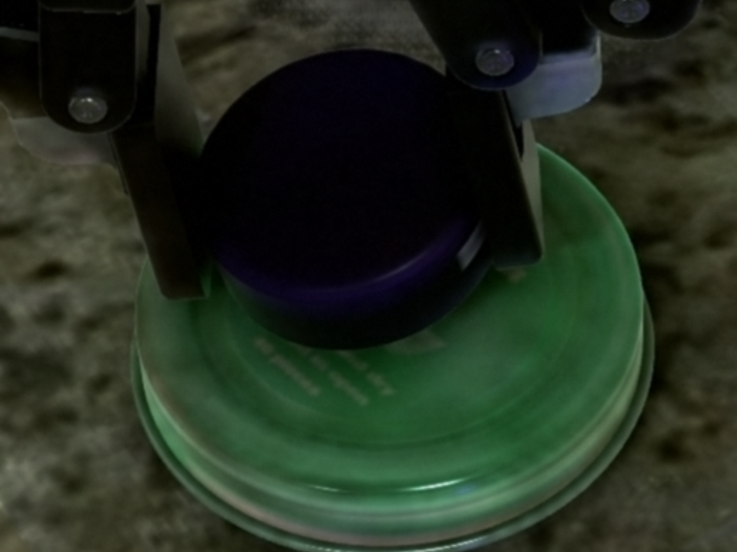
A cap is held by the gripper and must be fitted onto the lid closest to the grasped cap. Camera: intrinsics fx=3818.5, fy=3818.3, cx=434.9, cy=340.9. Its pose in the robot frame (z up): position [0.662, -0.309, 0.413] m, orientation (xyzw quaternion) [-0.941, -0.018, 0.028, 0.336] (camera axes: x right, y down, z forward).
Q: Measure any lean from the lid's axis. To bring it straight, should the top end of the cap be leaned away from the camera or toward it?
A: Lean it 7.6 degrees away from the camera.
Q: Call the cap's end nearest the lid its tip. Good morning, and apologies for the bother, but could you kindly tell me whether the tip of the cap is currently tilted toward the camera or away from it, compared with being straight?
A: Away
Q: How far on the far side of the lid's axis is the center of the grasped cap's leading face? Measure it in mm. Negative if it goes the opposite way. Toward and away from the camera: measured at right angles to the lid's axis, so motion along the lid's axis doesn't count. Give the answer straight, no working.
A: +5.7
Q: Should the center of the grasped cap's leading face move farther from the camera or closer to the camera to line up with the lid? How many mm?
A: 5.7 mm closer
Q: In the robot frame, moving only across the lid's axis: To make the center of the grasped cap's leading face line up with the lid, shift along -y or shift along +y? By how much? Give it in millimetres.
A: 5.3 mm -y
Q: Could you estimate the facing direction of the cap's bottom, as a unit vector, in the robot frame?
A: [0.15, 0.15, -0.98]
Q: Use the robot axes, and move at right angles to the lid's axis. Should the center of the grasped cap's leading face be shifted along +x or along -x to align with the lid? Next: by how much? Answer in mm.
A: 3.5 mm +x
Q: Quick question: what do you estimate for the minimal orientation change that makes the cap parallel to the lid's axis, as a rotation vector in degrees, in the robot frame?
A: [-9, 9, 0]
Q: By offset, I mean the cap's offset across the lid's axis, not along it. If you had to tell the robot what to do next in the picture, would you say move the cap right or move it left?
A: I'd say move it right.
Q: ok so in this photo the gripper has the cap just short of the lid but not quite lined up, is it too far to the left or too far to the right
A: too far to the left
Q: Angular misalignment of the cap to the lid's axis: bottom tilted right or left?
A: right
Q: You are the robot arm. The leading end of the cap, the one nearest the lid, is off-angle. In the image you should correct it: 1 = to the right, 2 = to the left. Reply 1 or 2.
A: 2
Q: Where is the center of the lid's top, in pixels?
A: (387, 292)
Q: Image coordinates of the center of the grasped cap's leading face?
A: (361, 225)
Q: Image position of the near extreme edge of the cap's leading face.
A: (374, 349)
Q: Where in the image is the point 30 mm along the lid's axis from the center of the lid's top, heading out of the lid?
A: (376, 143)
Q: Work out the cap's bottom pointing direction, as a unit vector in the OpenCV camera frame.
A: [0.20, 0.50, 0.84]
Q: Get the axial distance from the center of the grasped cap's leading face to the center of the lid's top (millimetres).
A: 7.6
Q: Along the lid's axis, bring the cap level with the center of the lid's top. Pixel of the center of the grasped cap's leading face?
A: (364, 262)
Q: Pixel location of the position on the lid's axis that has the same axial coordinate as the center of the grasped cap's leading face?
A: (384, 255)
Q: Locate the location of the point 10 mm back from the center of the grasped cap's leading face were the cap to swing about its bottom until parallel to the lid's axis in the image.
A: (357, 176)
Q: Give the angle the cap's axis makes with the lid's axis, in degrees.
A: 12.4
